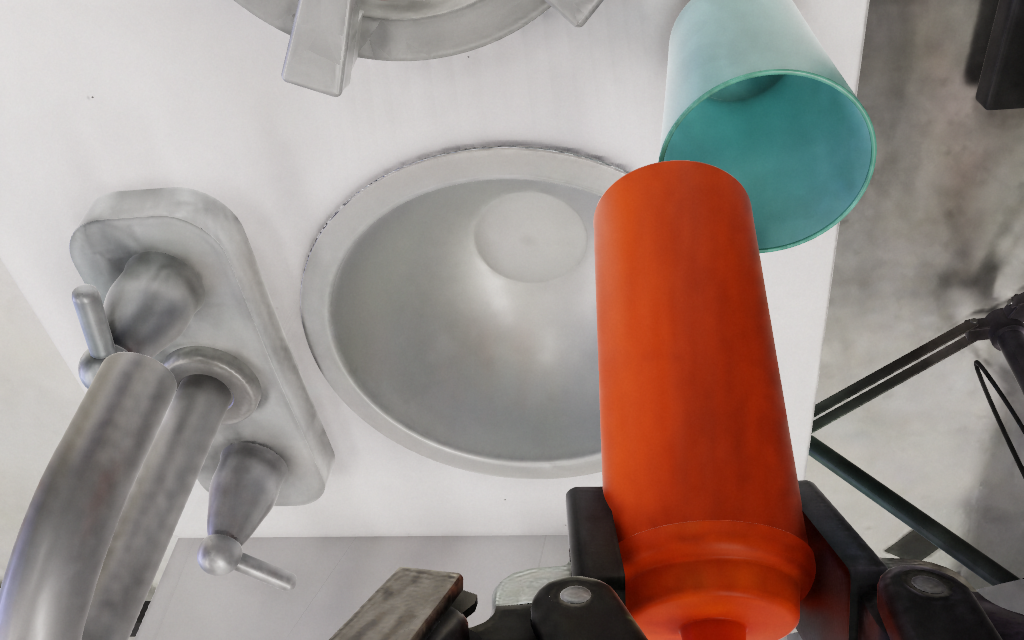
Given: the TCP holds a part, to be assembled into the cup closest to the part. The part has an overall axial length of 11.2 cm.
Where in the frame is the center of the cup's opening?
(765, 169)

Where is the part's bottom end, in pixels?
(671, 216)

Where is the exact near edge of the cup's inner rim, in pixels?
(754, 77)

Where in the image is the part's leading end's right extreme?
(750, 202)

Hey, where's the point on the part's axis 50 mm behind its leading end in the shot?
(690, 403)

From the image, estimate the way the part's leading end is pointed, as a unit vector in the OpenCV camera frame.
[0.04, -0.78, 0.62]

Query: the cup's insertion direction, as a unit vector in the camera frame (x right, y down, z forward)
[0.08, -0.66, 0.74]

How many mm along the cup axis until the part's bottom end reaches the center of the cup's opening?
11.8 mm

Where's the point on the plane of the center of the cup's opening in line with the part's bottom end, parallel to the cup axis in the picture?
(668, 187)

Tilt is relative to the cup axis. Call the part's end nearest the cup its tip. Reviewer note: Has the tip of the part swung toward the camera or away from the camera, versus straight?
The tip has swung 10° toward the camera.

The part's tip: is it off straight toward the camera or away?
Toward, by 10°.

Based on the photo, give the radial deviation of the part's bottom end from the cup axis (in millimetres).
22.0 mm
